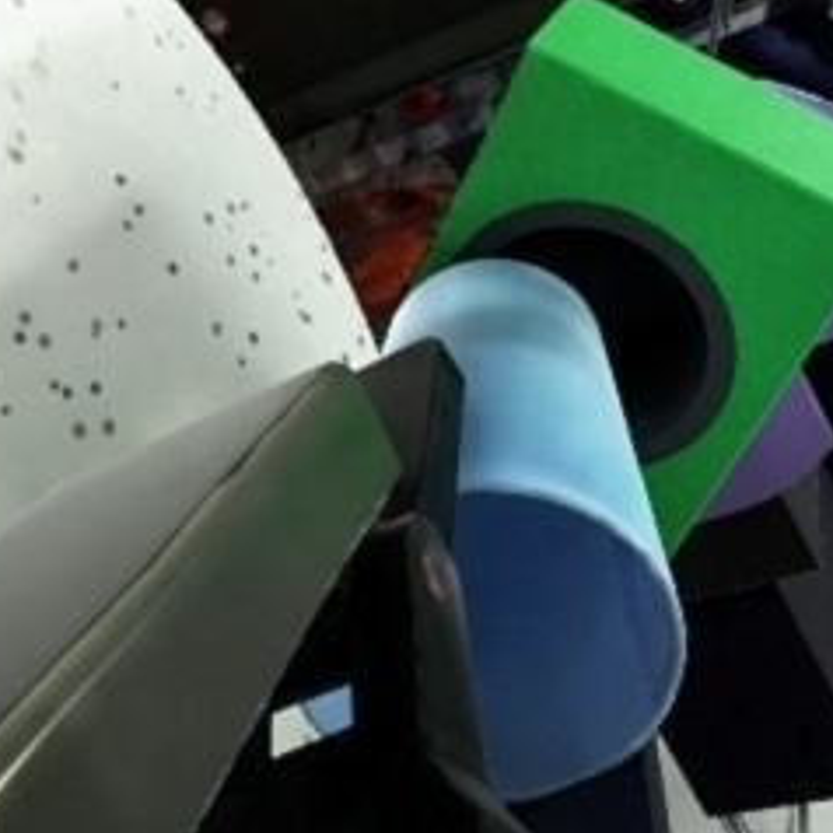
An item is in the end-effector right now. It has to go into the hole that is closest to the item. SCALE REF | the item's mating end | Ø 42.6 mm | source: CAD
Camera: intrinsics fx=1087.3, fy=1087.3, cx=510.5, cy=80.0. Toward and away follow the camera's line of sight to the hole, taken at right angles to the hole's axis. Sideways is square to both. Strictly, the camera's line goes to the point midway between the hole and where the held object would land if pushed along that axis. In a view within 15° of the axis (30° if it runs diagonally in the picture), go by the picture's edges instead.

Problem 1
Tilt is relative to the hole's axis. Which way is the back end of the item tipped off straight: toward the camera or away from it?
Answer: The back end is tipped toward the camera.

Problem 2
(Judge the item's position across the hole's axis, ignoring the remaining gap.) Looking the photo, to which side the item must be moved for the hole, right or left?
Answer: Right

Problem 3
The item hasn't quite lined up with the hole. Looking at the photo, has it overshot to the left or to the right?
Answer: It has overshot to the left.

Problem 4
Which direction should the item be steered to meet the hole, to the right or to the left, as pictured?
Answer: It should be steered to the right.

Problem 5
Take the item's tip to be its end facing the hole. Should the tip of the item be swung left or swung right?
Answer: It should be swung right.

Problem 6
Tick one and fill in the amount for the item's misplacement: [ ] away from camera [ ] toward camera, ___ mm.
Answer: Away from camera, 6.8 mm
